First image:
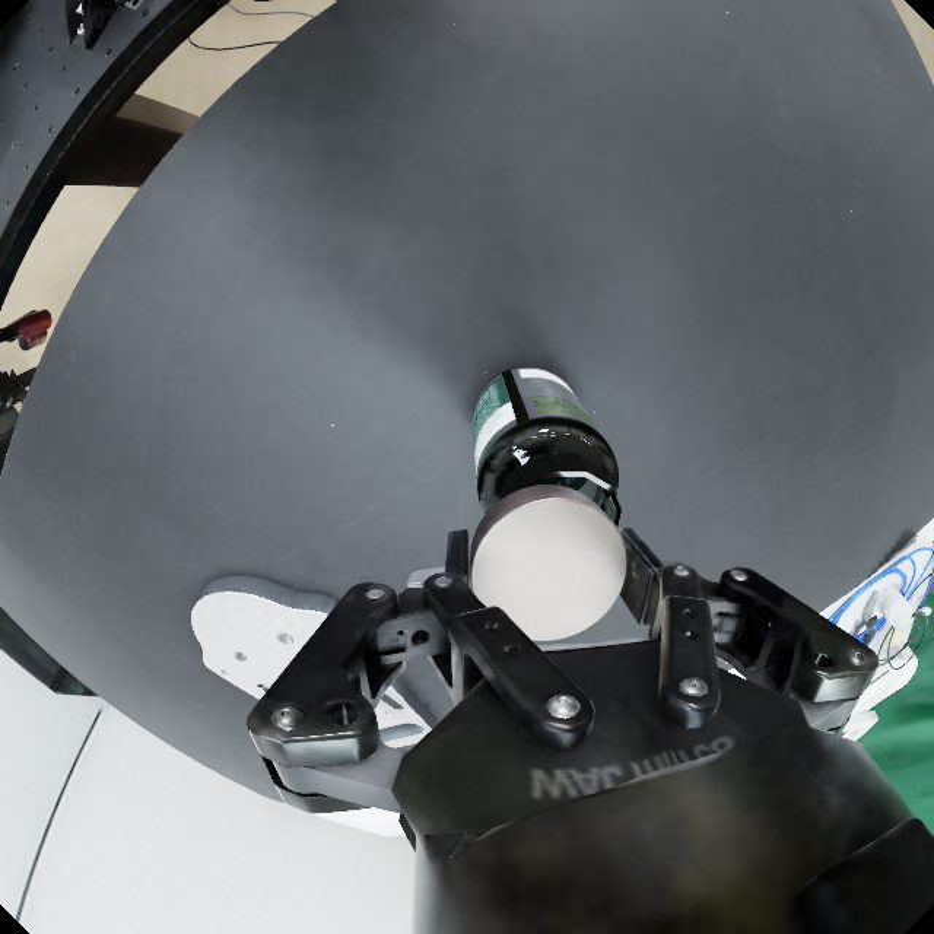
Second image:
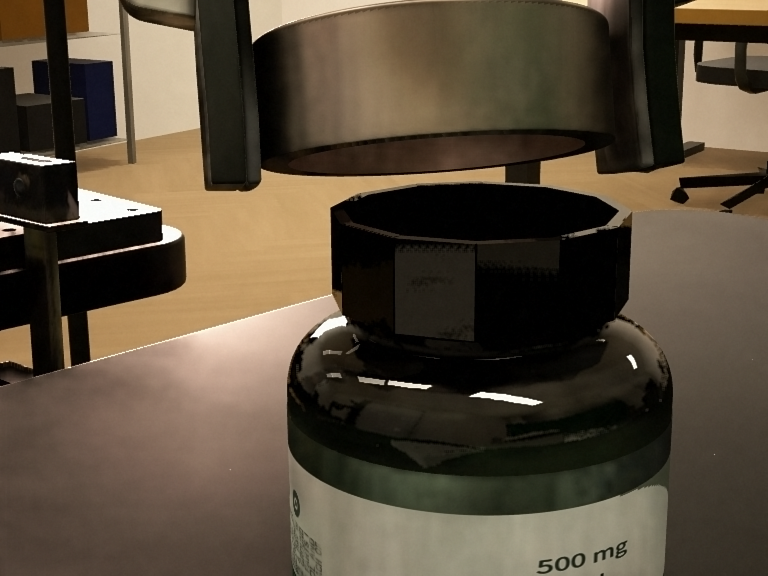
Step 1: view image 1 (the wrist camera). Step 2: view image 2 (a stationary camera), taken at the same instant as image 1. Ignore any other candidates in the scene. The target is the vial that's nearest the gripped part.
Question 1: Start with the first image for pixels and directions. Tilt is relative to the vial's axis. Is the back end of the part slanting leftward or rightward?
It slants rightward.
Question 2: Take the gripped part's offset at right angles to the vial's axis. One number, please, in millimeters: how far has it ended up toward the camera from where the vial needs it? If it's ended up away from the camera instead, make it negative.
-3.2 mm
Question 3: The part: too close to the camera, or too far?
Too far
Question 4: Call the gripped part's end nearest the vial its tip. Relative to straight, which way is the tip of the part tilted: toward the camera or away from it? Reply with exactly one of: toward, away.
away
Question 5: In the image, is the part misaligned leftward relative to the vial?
Yes
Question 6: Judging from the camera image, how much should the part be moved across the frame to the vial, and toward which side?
10.2 mm toward the right
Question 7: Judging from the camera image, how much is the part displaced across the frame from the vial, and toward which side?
10.2 mm toward the left
